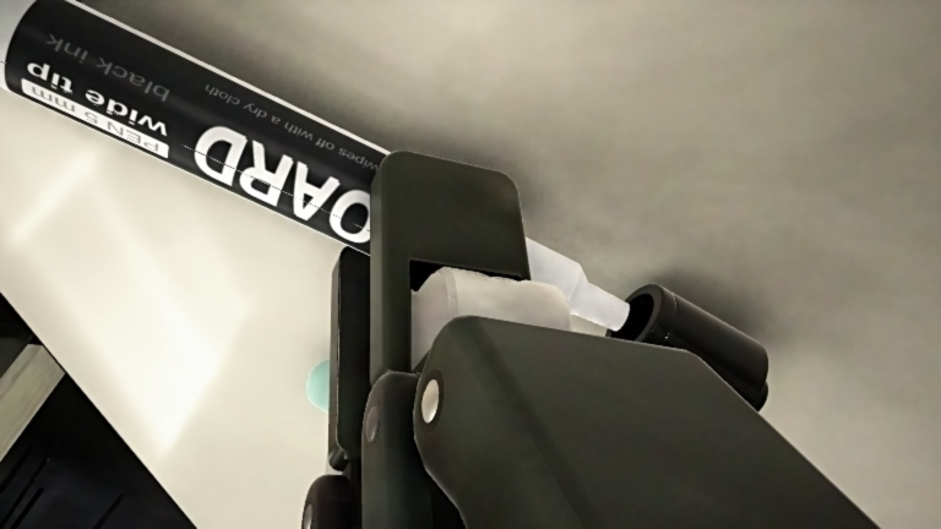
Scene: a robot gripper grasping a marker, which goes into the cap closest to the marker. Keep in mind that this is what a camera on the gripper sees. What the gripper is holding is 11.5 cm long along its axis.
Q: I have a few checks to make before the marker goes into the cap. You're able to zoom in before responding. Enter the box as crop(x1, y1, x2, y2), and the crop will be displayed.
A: crop(550, 270, 680, 400)
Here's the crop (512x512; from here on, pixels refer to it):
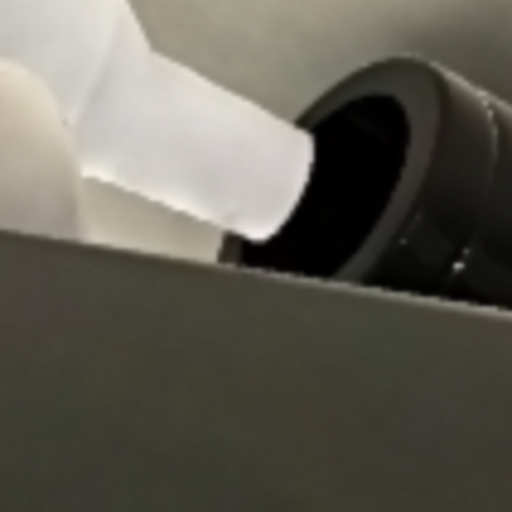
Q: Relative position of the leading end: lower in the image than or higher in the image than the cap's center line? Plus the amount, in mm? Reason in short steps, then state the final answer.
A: Leading end at (301, 196), cap at (322, 201)
Gap along the axis ≈ 1.0 mm
Pushed straight in, it lands at (317, 207)
Its miss has a component of 7.5 px toward the bottom of the picture
Scale that way ≈ 22.83 px/mm
Offset = 7.5 / 22.83 = 0.3 mm
Answer: lower, 0.3 mm
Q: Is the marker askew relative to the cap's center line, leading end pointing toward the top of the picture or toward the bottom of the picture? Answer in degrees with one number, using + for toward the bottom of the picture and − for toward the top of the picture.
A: -8
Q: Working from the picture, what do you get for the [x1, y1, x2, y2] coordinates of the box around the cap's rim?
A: [239, 93, 409, 310]
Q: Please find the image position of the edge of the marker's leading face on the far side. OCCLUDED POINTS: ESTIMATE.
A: (283, 183)
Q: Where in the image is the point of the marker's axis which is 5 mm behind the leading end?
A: (200, 149)
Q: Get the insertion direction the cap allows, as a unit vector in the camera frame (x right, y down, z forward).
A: [0.82, 0.52, 0.25]
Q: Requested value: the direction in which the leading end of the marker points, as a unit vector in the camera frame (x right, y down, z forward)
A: [0.90, 0.42, 0.15]
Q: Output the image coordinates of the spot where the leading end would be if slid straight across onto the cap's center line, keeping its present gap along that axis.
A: (305, 190)
